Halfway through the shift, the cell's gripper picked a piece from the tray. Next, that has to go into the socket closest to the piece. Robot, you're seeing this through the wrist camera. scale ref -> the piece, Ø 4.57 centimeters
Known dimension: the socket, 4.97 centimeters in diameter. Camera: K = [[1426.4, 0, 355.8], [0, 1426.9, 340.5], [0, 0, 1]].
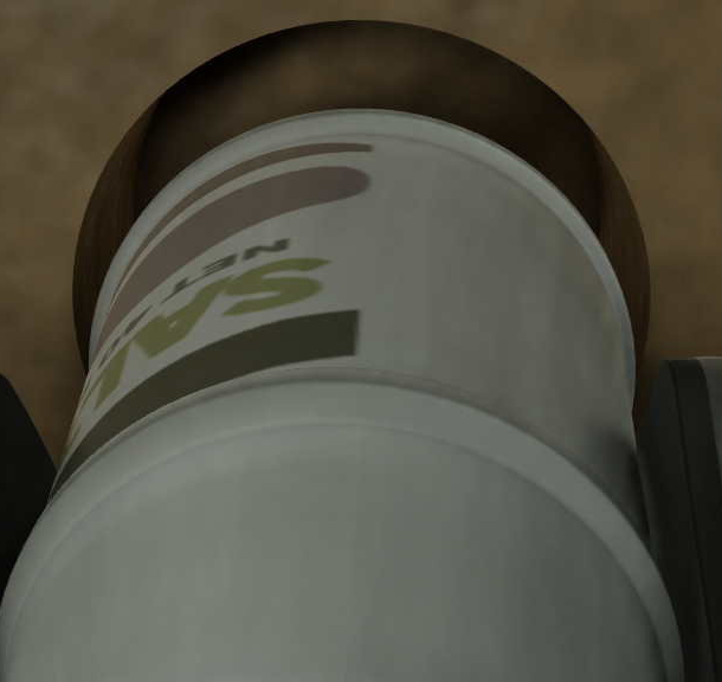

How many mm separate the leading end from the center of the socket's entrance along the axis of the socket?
3.1 mm
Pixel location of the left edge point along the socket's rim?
(72, 294)
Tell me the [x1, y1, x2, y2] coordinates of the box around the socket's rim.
[72, 19, 649, 568]
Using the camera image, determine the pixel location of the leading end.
(361, 373)
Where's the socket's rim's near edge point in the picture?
(378, 20)
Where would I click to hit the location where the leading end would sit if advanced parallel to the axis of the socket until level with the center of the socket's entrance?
(362, 360)
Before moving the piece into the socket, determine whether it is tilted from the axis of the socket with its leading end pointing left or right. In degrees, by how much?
0 deg
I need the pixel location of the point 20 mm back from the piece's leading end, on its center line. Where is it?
(353, 475)
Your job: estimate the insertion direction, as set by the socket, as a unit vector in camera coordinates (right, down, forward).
[0.02, -0.34, 0.94]
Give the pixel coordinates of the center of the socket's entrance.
(360, 313)
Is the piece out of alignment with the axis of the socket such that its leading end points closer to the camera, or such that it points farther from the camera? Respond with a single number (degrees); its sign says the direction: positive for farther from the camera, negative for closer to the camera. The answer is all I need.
0
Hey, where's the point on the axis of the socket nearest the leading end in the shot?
(359, 325)
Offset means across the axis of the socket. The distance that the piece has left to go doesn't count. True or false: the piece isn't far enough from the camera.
False
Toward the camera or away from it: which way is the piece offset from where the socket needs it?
Away
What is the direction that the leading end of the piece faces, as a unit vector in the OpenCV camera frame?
[0.03, -0.35, 0.94]
